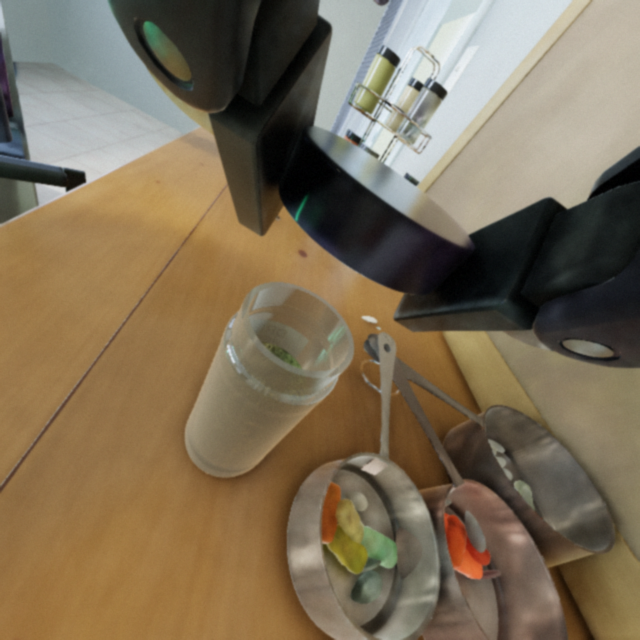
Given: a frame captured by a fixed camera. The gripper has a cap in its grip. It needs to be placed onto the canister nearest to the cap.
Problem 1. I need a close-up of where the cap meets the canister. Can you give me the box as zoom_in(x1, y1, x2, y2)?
zoom_in(70, 110, 410, 450)
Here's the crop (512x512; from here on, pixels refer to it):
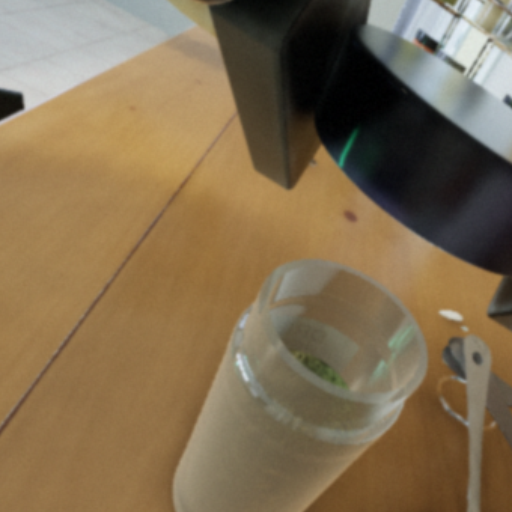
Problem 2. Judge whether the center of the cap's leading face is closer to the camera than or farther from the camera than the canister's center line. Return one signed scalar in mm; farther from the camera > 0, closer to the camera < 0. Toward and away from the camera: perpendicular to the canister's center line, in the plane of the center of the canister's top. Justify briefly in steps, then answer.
Leading end at (440, 182), canister at (350, 322)
Gap along the axis ≈ 33.6 mm
Pushed straight on, it lands at (351, 316)
Its miss has a component of 5.5 px farther from the camera
Scale that way ≈ 2.99 px/mm
Offset = 5.5 / 2.99 = 1.8 mm
Final answer: +1.8
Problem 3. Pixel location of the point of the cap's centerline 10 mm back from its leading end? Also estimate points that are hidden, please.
(479, 124)
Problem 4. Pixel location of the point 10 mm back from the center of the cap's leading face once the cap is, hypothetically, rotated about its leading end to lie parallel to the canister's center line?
(479, 124)
